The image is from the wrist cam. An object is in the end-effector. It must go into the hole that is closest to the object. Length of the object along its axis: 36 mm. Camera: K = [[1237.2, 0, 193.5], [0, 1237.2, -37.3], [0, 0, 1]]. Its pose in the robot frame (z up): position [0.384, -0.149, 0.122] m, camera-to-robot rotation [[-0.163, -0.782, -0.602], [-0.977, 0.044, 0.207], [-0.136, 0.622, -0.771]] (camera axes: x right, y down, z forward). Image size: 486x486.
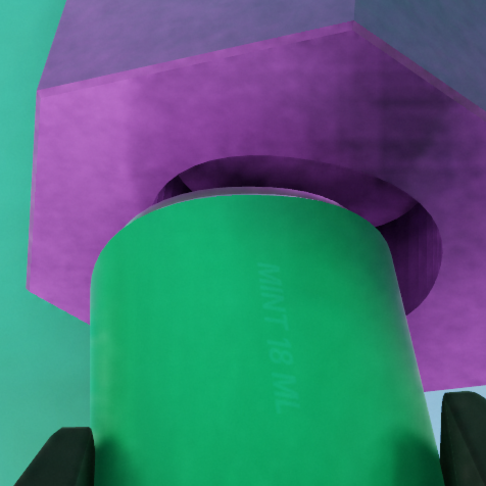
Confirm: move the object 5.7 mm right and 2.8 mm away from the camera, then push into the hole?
No. Swing the object's rear end 11.5 deg left, pivoting on its leading end. Then make that move, and slide it straight in.
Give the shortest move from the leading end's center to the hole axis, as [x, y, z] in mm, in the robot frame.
[-3.9, -5.0, 0.0]
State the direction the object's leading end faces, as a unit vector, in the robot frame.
[0.02, 0.20, -0.98]
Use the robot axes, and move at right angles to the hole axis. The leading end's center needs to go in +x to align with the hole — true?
No
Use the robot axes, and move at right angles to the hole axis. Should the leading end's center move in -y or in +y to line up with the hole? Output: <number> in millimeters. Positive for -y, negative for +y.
5.0
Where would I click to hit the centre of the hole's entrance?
[291, 250]
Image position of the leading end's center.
[237, 253]
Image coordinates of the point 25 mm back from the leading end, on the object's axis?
[263, 479]
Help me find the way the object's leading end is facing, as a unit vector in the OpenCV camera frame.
[-0.06, -0.62, 0.78]
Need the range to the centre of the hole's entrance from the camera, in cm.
13.7 cm
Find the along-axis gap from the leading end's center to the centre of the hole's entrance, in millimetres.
3.5 mm
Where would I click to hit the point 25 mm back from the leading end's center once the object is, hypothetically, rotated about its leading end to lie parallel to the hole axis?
[206, 479]
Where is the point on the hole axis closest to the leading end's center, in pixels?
[289, 277]
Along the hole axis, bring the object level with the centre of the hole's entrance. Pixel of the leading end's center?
[240, 227]
